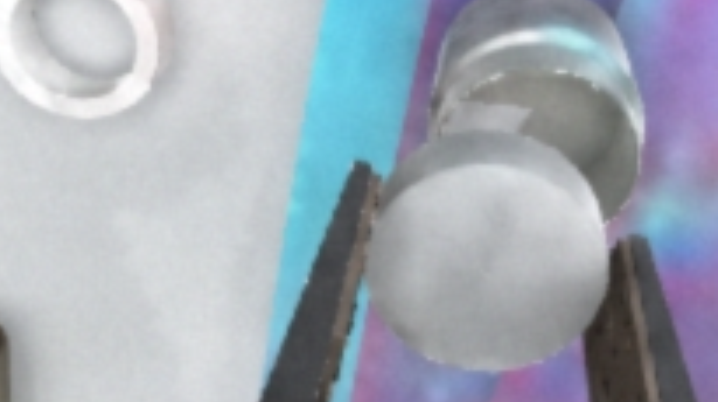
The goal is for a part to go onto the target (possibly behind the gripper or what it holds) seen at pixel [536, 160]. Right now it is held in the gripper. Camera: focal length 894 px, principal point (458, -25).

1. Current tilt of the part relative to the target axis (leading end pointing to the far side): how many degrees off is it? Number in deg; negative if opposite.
-1
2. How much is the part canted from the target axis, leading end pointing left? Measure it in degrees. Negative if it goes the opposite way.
1
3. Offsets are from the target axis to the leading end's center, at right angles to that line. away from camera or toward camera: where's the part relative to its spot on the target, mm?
away from camera, 13.5 mm
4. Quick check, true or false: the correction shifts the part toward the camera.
True
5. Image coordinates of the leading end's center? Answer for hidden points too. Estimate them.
(485, 229)
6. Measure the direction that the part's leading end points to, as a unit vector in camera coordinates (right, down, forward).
[0.03, -0.32, 0.95]
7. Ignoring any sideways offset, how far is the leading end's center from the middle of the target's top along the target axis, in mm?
6.1 mm
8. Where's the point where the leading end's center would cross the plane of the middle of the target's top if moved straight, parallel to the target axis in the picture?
(486, 213)
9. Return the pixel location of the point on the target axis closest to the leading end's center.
(537, 175)
